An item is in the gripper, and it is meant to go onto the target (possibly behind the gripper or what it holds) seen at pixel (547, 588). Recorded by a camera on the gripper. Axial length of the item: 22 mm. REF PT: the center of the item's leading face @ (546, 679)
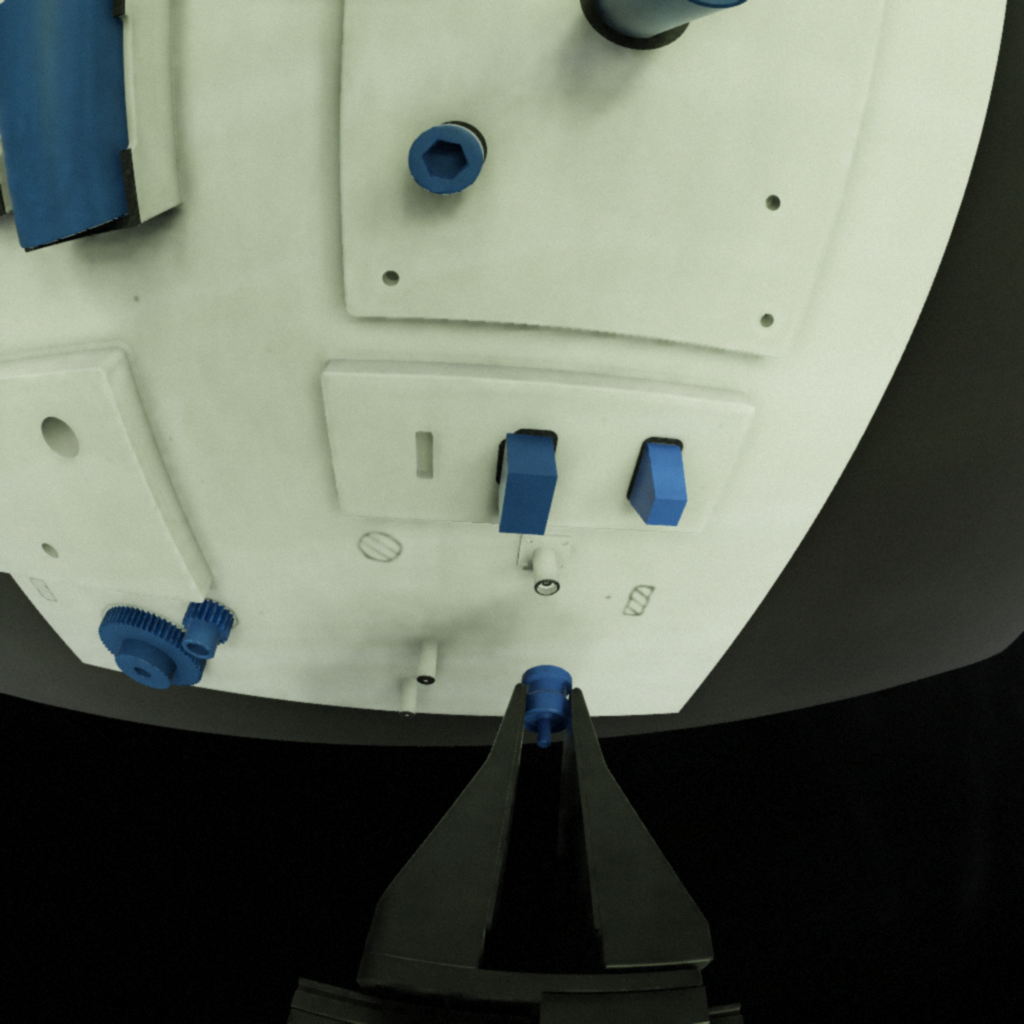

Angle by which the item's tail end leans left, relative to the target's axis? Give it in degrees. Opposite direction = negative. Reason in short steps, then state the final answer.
Leading end at (546, 679)
20 mm back along its center line: (543, 738)
If it were straight, that would be at (551, 743)
The difference has a component of 6.6 px left
At about 3.76 px/mm, that's 6.6 / 3.76 = 1.8 mm
Its tail end leans asin(1.8 / 20) = 5° that way, so its leading end points right
Answer: 5
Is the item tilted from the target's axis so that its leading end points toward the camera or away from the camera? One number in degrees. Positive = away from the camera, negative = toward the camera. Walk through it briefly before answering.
If it were straight, the item would be seen about 62° from end-on
It's seen about 53° from end-on
Its tail end leans 62 - 53 = 9° toward the camera, so its leading end points away from the camera
Answer: 9
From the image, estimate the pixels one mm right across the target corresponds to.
3.1
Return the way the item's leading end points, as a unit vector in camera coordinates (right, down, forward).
[0.08, -0.58, 0.81]
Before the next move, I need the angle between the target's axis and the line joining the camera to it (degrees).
52°
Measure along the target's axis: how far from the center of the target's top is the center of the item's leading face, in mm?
33.5 mm
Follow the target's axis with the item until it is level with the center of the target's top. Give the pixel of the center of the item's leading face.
(540, 588)
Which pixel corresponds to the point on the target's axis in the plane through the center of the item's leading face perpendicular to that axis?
(554, 679)
